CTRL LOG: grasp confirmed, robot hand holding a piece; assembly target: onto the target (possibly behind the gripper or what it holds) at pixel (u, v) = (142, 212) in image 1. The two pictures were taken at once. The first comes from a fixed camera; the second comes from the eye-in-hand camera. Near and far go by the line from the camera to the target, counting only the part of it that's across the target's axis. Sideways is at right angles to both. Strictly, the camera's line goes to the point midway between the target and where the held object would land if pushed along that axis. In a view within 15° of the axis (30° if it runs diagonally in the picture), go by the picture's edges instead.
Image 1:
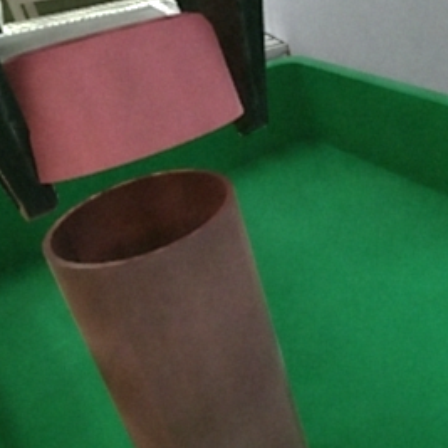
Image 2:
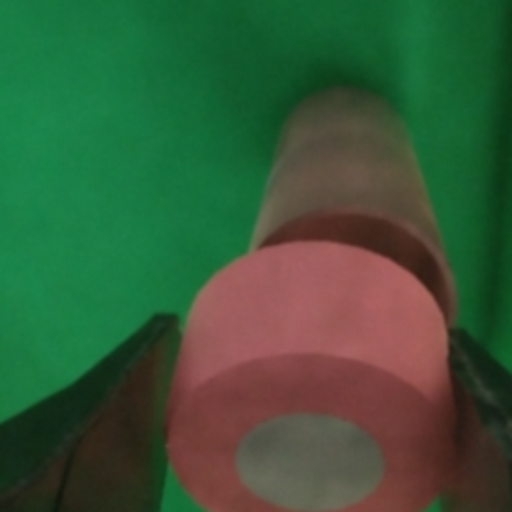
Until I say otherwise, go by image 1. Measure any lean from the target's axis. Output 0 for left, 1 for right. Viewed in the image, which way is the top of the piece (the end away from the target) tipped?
0
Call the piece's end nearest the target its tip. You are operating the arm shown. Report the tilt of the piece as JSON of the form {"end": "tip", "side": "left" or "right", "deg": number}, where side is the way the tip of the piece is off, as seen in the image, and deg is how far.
{"end": "tip", "side": "right", "deg": 3}
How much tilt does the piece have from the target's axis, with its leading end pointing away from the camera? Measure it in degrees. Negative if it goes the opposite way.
-14
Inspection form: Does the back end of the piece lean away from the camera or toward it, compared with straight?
The back end leans 14° away from the camera.
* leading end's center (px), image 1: [146, 142]
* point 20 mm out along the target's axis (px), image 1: [114, 135]
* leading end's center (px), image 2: [315, 347]
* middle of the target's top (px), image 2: [347, 309]
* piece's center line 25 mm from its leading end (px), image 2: [309, 464]
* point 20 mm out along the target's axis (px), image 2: [348, 363]
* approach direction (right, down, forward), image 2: [0.03, -0.36, 0.93]
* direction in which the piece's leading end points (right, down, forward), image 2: [0.04, -0.58, 0.81]
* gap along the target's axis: 16.0 mm
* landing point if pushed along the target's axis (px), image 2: [317, 306]
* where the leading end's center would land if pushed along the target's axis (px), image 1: [167, 202]
